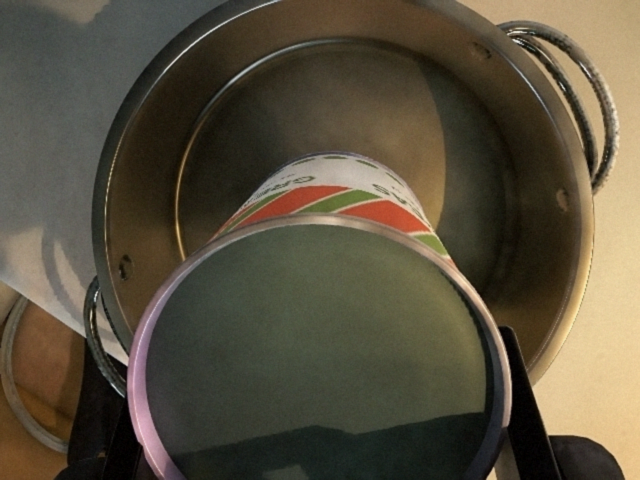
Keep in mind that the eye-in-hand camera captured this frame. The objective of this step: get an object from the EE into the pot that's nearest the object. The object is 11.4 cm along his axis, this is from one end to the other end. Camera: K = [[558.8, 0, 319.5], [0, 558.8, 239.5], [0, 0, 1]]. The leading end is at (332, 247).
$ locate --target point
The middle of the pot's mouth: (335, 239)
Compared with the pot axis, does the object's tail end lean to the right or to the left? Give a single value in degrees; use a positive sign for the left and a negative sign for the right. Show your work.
Leading end at (332, 247)
50 mm back along its center line: (328, 291)
If it were straight, that would be at (324, 273)
The difference has a component of 3.7 px to the right
At about 3.3 px/mm, that's 3.7 / 3.3 = 1.1 mm
Its tail end leans asin(1.1 / 50) = 1° that way, so its leading end points to the left
So: -1
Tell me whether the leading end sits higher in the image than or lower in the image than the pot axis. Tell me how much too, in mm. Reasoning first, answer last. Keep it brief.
Leading end at (332, 247), pot at (335, 239)
Gap along the axis ≈ 24.3 mm
Pushed straight in, it lands at (335, 238)
Its miss has a component of 1.3 px toward the top of the picture
Scale that way ≈ 2.29 px/mm
Offset = 1.3 / 2.29 = 0.6 mm
So: higher, 0.6 mm
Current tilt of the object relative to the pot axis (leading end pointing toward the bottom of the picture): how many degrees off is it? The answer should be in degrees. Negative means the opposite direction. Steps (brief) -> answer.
Leading end at (332, 247)
50 mm back along its center line: (328, 291)
If it were straight, that would be at (324, 273)
The difference has a component of 17.7 px toward the bottom of the picture
At about 3.23 px/mm, that's 17.7 / 3.23 = 5.5 mm
Its tail end leans asin(5.5 / 50) = 6° that way, so its leading end points toward the top of the picture
So: -6
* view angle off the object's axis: 16°
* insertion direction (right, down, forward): [0.07, -0.15, 0.99]
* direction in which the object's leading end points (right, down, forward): [0.05, -0.25, 0.97]
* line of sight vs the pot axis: 9°
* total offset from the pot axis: 0.6 mm
